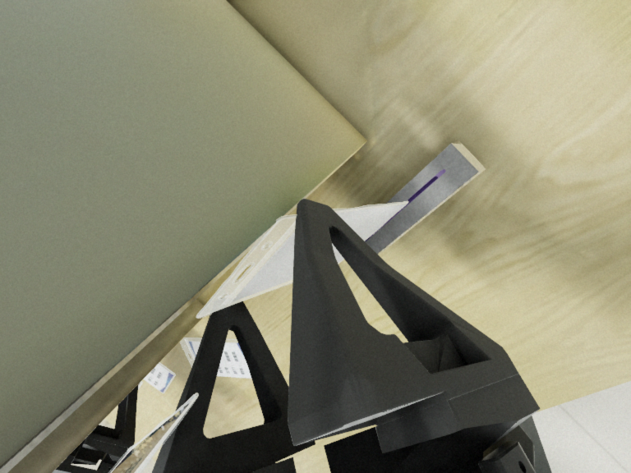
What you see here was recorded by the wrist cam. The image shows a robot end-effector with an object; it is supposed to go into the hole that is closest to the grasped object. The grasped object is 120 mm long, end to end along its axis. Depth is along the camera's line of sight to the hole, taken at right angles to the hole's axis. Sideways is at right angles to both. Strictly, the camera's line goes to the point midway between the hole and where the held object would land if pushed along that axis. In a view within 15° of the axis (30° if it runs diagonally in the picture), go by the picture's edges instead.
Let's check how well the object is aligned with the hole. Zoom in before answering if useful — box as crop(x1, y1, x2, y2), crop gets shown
crop(210, 110, 510, 410)
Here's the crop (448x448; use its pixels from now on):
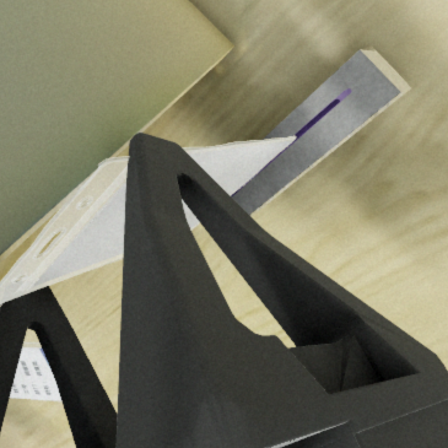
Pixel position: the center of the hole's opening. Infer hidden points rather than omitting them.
(277, 153)
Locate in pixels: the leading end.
(238, 188)
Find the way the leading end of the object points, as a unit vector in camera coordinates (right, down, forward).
[0.60, -0.14, 0.78]
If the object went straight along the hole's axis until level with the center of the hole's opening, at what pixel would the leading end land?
(259, 177)
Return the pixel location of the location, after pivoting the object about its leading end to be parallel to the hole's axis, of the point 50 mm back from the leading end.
(184, 217)
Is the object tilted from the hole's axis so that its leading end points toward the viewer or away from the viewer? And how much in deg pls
toward, 1°
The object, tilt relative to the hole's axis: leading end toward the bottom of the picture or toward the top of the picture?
down
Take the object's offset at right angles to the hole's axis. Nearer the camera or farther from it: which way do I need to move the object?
Nearer the camera.
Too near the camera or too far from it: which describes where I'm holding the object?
Too far from it.
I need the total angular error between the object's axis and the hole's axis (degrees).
6°
